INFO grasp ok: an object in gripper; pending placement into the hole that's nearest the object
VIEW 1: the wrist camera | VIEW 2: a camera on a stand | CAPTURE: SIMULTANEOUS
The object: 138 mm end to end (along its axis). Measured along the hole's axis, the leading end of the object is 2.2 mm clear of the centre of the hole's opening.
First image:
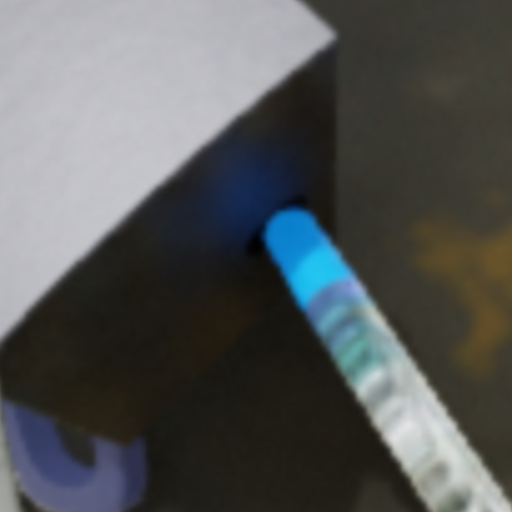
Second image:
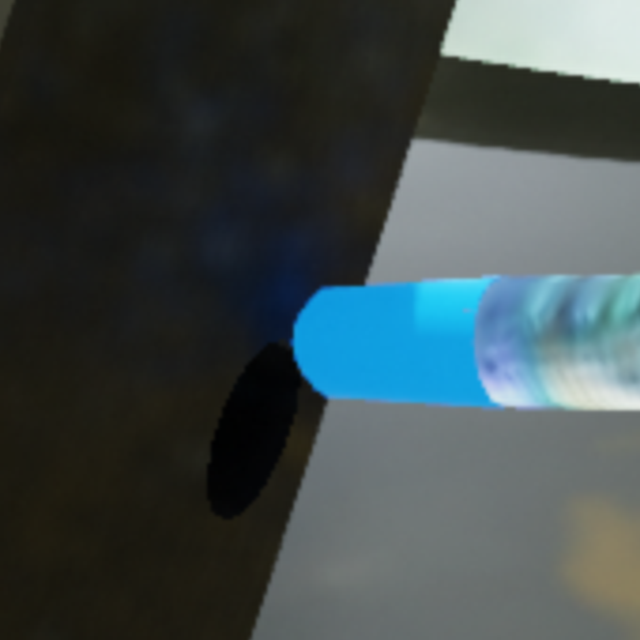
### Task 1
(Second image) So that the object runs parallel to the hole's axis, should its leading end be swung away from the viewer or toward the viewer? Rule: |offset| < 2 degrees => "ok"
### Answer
Toward
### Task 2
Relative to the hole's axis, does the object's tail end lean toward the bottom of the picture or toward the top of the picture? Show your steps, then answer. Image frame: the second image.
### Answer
Leading end at [313, 342]
20 mm back along its center line: [574, 342]
If it were straight, that would be at [584, 436]
The difference has a component of 82.0 px toward the top of the picture
At about 15.72 px/mm, that's 82.0 / 15.72 = 5.2 mm
Its tail end leans asin(5.2 / 20) = 15° that way, so its leading end points toward the bottom of the picture
Answer: Up
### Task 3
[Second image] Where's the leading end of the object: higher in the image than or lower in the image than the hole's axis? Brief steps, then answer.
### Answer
Leading end at [313, 342], hole at [254, 430]
Gap along the axis ≈ 2.2 mm
Pushed straight in, it lands at [285, 332]
Its miss has a component of 102.3 px toward the top of the picture
Scale that way ≈ 14.71 px/mm
Offset = 102.3 / 14.71 = 7.0 mm
Answer: Higher
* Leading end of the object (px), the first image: [283, 221]
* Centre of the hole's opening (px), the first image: [277, 225]
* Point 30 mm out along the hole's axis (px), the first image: [417, 366]
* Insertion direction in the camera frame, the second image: [-0.91, -0.27, 0.32]
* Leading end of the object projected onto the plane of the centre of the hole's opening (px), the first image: [272, 211]
